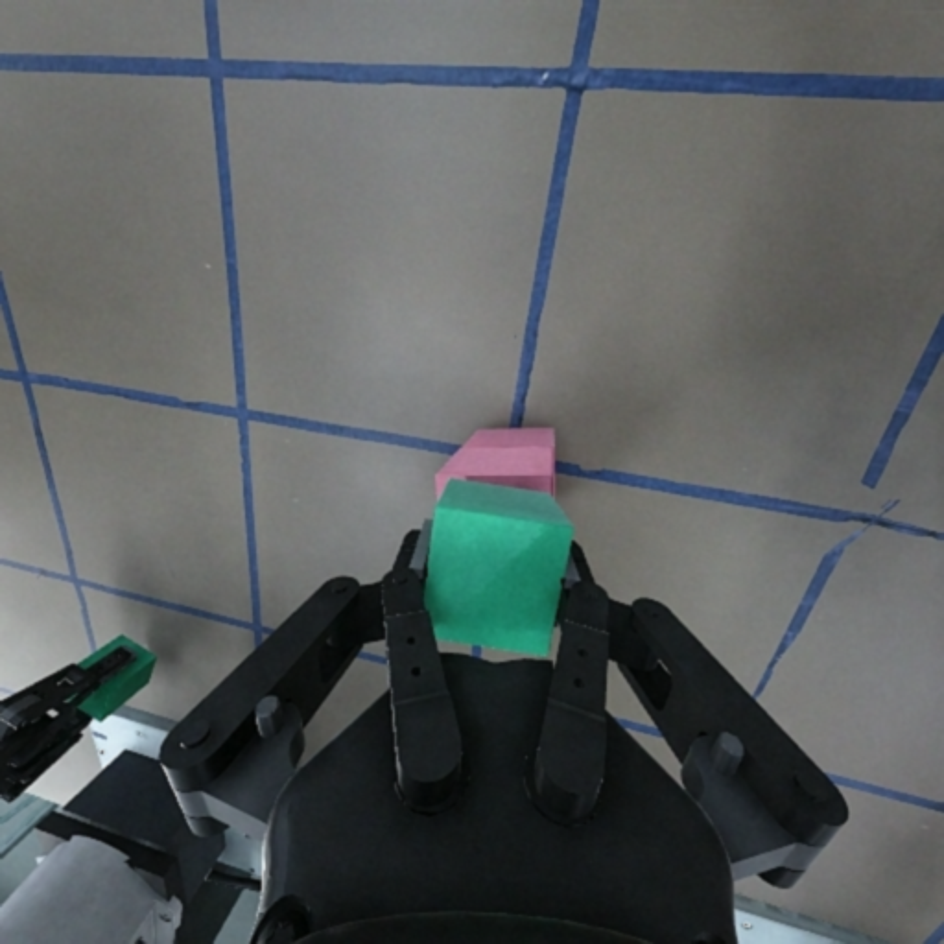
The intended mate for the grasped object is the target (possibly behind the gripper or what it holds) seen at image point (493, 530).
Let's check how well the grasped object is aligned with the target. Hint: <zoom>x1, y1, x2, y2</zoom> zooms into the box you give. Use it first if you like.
<zoom>400, 400, 640, 640</zoom>
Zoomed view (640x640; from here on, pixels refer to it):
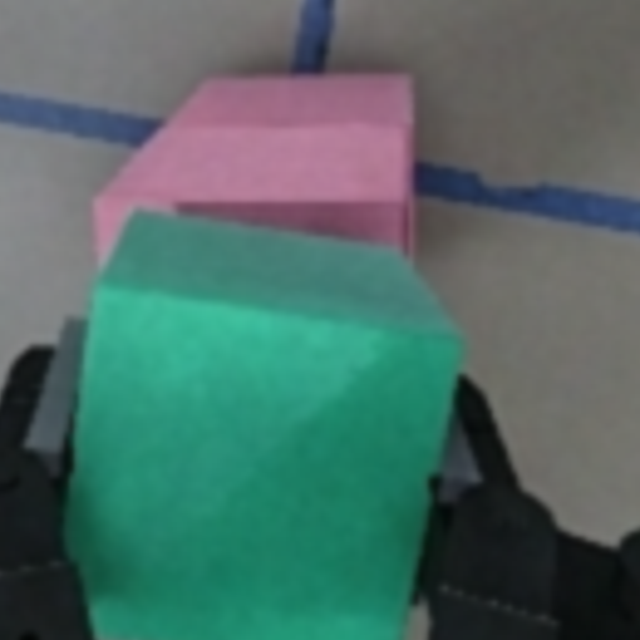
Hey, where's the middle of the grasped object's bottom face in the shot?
x=243, y=361
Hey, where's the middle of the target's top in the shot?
x=249, y=348
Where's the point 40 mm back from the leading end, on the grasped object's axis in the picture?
x=247, y=460
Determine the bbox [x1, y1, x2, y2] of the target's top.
[90, 198, 406, 494]
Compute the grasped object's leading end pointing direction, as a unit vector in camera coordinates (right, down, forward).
[0.04, -0.18, 0.98]
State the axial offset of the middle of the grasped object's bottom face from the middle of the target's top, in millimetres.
11 mm
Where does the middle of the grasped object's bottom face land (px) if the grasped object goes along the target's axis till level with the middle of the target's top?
x=251, y=335
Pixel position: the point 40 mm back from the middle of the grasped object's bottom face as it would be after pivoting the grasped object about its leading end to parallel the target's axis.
x=203, y=490
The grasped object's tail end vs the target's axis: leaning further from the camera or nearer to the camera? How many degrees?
Nearer, 9.4 degrees
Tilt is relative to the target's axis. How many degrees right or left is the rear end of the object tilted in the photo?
6.7° right.
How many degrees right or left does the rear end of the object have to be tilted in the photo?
6.7° left.
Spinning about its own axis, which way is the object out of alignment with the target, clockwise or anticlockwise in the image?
It's out clockwise.
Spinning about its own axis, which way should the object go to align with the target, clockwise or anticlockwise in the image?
It should go anticlockwise.
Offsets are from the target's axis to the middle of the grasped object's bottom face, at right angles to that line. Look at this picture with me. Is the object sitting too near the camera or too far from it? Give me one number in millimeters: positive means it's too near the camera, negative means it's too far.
+3 mm
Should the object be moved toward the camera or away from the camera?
away from the camera
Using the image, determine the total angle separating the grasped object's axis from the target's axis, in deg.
11.5 degrees
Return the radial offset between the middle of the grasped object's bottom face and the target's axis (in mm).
3 mm
